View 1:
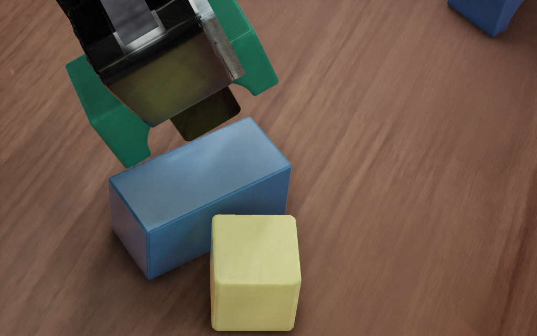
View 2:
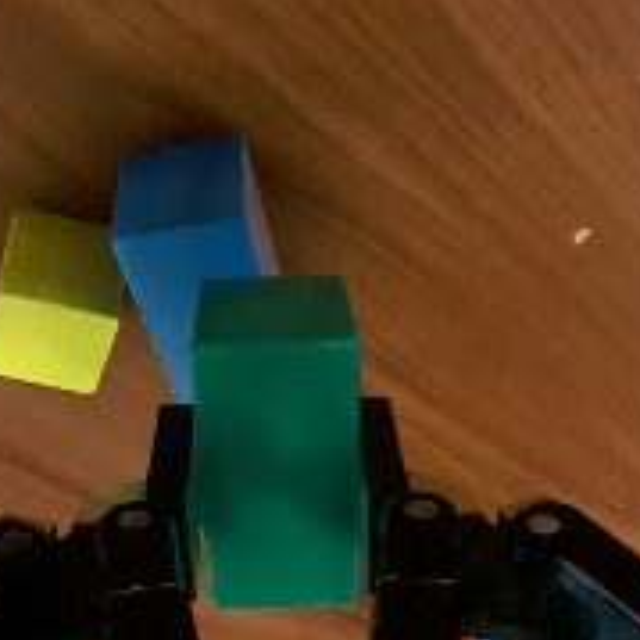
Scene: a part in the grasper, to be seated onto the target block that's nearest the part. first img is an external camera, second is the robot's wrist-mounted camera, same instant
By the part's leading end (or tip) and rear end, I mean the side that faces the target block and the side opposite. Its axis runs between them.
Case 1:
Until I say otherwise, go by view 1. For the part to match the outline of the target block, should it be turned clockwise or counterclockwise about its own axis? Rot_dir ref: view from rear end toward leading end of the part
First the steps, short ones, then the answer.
Across its leading end, its midline runs from (113, 141) to (263, 55)
Matched to the target block, that would run from (119, 151) to (256, 46)
So it's rolled about 10° clockwise
Answer: counterclockwise

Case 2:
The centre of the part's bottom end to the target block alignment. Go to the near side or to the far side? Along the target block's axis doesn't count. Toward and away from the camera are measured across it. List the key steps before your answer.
View 1: leading end at (188, 98), target block at (201, 171)
View 2: leading end at (275, 407), target block at (210, 326)
Let g be the gap along the axis, d the offset away from view 1's camera, and s the offset to the right in view 1
s ≈ -5.3 mm
In view 1 it looks 24.9 mm out along the axis: 0.64 g + 0.77 d + 0.01 s = 24.9
In view 2 it looks 13.8 mm across the axis (right is positive): 0.95 d - 0.31 s = 13.8
Solving: g = 23.6 mm, d = 12.8 mm
Answer: near side

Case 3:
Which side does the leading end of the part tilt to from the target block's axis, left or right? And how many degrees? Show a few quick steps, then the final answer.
Leading end at (188, 98)
10 mm back along its center line: (178, 82)
If it were straight, that would be at (189, 77)
The difference has a component of 10.5 px left
At about 2.98 px/mm, that's 10.5 / 2.98 = 3.5 mm
Its rear end leans asin(3.5 / 10) = 20° that way, so its leading end points right
Answer: 20 deg right

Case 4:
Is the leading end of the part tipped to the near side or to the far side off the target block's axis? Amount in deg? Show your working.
Leading end at (188, 98)
10 mm back along its center line: (178, 82)
If it were straight, that would be at (189, 77)
The difference has a component of 3.3 px to the near side
At about 2.12 px/mm, that's 3.3 / 2.12 = 1.6 mm
Its rear end leans asin(1.6 / 10) = 9° that way, so its leading end points to the far side
Answer: 9 deg to the far side
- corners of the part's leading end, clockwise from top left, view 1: (99, 112), (247, 28), (281, 83), (126, 171)
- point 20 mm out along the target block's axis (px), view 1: (202, 133)
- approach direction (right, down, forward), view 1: [-0.07, 0.64, 0.76]
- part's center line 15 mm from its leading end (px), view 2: (277, 446)
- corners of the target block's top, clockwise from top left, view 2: (106, 239), (245, 215), (298, 398), (182, 414)
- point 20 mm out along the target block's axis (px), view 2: (209, 396)
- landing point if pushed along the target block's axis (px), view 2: (272, 324)
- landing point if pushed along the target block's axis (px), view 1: (187, 143)
